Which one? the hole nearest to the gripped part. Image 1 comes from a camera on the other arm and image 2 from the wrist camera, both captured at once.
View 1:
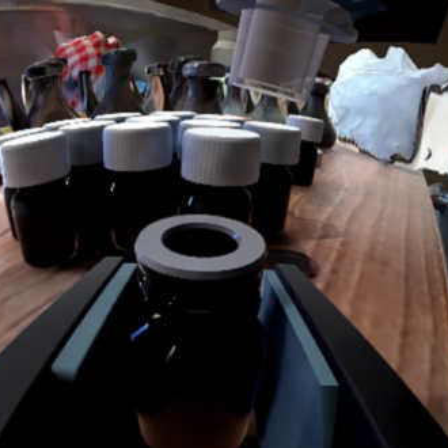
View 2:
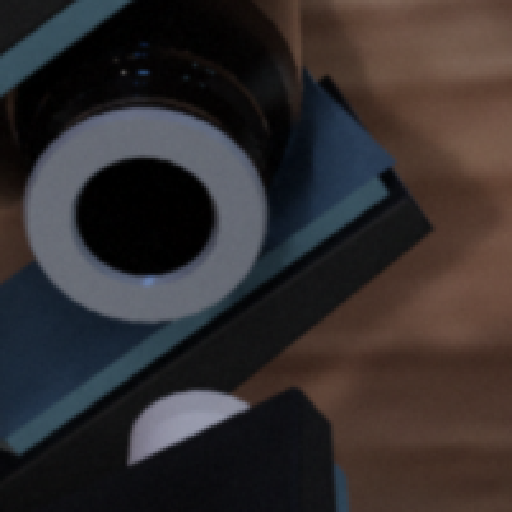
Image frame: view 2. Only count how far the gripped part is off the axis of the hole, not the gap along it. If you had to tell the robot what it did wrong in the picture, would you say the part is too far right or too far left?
I'd say it's too far right.

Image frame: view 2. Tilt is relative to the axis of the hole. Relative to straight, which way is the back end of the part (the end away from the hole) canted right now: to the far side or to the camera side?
Far side

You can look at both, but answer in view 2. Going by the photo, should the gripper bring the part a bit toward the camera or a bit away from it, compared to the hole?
A bit toward the camera, 5.5 mm.

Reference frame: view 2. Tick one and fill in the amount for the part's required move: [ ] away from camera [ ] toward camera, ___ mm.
Toward camera, 5.5 mm

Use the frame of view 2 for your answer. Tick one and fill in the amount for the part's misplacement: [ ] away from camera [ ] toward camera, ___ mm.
Away from camera, 5.5 mm
